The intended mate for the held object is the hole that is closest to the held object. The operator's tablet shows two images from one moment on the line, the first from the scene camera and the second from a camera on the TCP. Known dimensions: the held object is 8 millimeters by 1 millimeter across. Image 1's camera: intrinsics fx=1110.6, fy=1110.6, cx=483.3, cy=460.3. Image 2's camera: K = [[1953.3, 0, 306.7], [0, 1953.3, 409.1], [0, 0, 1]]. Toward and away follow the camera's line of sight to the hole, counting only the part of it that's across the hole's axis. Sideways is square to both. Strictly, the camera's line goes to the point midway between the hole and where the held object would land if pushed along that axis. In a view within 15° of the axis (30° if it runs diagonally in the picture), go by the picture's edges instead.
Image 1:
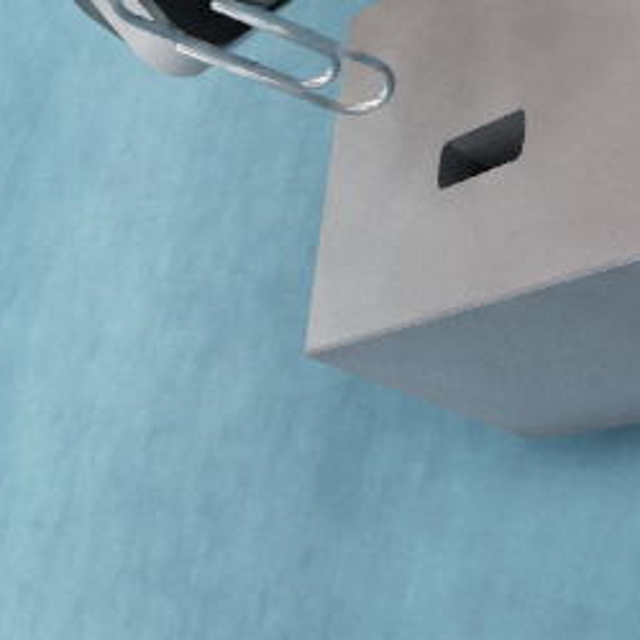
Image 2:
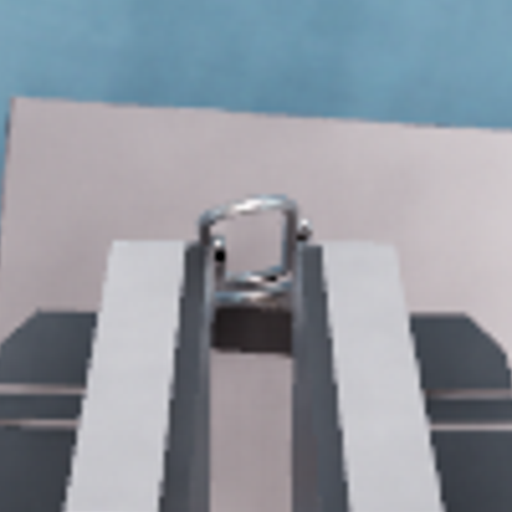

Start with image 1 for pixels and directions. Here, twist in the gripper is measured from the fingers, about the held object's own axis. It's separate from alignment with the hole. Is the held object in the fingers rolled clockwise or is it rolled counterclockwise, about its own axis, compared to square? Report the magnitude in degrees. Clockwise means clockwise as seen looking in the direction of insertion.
11° counterclockwise
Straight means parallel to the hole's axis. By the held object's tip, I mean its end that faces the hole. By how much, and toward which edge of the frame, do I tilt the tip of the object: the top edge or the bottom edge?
8° toward the bottom edge
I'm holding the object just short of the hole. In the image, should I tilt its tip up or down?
Down
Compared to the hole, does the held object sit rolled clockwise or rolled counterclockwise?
Counterclockwise
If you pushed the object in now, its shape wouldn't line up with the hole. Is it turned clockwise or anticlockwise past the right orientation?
It's turned anticlockwise past it.
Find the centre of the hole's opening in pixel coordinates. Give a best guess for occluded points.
(480, 150)
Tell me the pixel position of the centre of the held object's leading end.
(388, 99)
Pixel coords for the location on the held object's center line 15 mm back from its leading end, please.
(253, 43)
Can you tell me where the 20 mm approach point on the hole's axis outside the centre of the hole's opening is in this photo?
(333, 59)
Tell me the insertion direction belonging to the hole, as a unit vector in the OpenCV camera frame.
[0.69, 0.24, 0.68]
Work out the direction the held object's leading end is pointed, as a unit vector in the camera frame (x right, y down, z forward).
[0.75, 0.13, 0.64]
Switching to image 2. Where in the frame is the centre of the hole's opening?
(261, 319)
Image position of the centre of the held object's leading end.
(253, 298)
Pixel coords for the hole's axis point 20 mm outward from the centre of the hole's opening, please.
(237, 289)
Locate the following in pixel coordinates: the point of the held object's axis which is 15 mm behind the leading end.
(253, 252)
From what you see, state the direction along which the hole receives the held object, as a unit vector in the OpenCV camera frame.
[0.07, 0.07, 1.00]
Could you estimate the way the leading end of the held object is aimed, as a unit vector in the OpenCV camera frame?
[-0.03, 0.16, 0.99]
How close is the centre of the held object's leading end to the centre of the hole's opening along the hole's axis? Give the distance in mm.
13 mm
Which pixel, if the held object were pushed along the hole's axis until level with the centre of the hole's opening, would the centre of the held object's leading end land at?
(267, 316)
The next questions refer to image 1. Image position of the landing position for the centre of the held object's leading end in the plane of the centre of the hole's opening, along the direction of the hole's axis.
(476, 154)
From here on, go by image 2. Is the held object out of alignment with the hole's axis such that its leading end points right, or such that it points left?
Left
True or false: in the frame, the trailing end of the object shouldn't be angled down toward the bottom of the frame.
False
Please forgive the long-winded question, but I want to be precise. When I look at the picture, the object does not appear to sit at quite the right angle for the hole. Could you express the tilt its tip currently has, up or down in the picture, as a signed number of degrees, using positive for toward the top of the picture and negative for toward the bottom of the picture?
-5°
